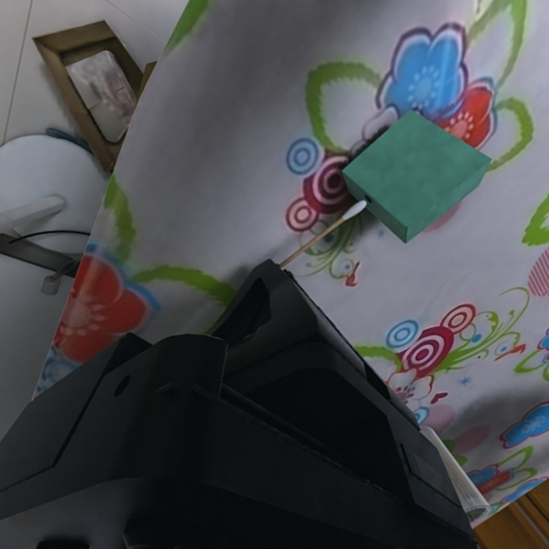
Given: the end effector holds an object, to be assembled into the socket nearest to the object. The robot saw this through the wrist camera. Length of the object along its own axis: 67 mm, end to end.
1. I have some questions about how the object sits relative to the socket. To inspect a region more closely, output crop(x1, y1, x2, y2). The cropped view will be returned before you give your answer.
crop(300, 170, 400, 270)
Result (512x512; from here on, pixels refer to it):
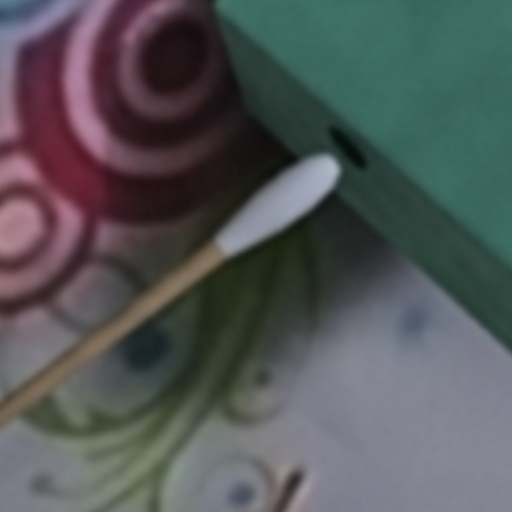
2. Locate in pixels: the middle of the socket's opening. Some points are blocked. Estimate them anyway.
[347, 147]
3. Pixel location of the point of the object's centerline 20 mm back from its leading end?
[145, 304]
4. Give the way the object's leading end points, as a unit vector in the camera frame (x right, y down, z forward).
[0.78, -0.58, -0.24]
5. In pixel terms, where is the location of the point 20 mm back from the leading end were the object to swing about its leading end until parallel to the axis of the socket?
[154, 314]
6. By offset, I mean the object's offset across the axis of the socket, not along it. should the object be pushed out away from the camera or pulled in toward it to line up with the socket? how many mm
pushed out away from the camera, 6 mm
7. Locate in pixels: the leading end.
[336, 160]
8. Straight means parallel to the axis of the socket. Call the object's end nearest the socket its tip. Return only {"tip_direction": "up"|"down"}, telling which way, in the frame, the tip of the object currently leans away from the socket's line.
{"tip_direction": "down"}
